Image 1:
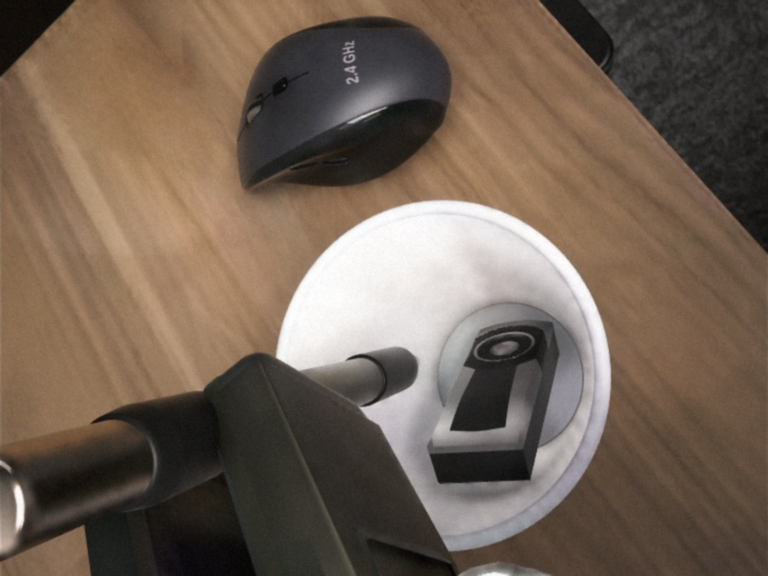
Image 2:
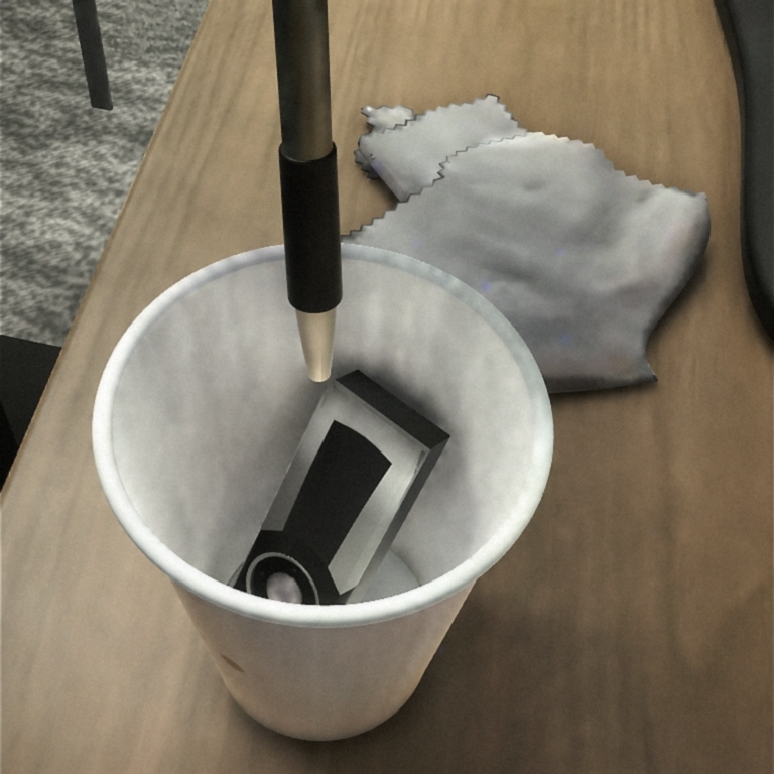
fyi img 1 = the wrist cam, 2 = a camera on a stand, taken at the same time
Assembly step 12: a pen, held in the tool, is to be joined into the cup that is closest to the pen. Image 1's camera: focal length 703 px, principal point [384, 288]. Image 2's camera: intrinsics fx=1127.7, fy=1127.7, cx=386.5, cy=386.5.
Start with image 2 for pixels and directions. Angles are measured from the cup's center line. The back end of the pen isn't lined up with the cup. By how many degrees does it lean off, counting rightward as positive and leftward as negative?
-3°

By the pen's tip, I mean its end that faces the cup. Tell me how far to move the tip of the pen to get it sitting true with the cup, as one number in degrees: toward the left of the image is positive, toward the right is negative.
3°

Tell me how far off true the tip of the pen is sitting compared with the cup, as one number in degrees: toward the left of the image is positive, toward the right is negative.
-3°

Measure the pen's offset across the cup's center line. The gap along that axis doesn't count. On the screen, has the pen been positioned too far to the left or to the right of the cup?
It has been positioned too far to the left.

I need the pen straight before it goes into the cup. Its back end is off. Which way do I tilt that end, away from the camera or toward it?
Toward the camera.

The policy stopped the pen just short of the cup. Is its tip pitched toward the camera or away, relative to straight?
Its tip is pitched toward the camera.

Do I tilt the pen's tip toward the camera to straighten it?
No.
